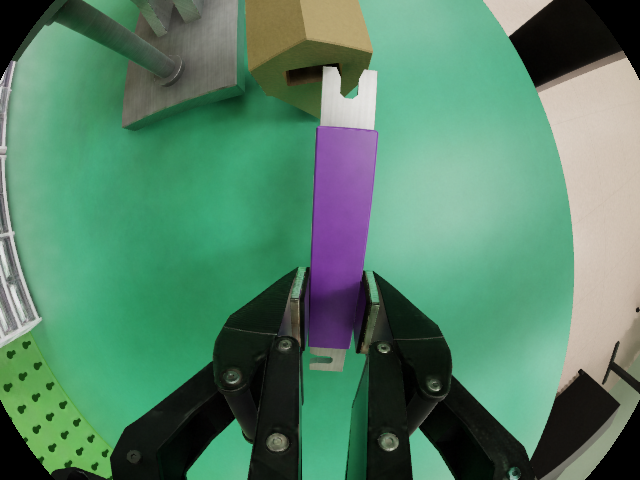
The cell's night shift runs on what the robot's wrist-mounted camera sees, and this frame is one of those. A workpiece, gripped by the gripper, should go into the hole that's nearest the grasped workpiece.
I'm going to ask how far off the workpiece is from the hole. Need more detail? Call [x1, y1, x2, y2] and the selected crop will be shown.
[200, 0, 510, 310]
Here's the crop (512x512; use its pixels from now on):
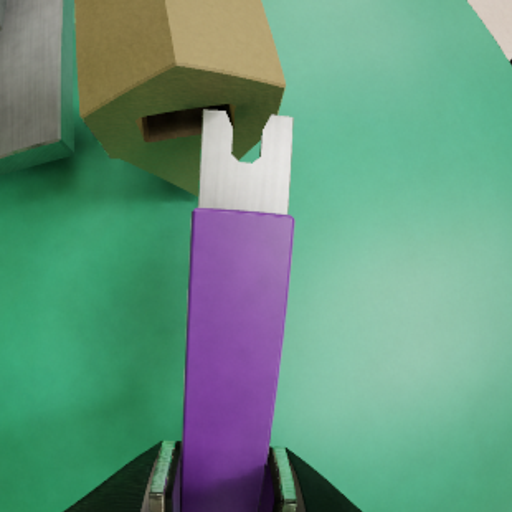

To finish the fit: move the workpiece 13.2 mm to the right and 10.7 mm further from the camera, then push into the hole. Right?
No. That move goes the wrong way. Tilt the workpiece's back end 12.2° to the right and 12.1° nearer to the camera, pivoting on its leading end. Shift the workpiece 13.2 mm to the left and 10.7 mm further from the camera. Then push it straight in.

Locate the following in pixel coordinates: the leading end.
[247, 114]

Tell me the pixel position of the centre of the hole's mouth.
[187, 123]

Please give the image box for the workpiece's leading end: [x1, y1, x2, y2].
[202, 109, 293, 121]

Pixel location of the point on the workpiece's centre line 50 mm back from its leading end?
[233, 347]

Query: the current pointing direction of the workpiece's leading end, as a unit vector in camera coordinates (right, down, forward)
[0.05, -0.92, -0.39]

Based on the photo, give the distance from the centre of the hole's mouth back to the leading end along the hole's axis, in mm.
5.8 mm

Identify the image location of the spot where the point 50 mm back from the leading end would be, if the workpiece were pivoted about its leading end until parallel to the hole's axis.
[286, 355]

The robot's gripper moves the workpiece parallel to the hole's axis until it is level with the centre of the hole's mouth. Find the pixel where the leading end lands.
[243, 92]
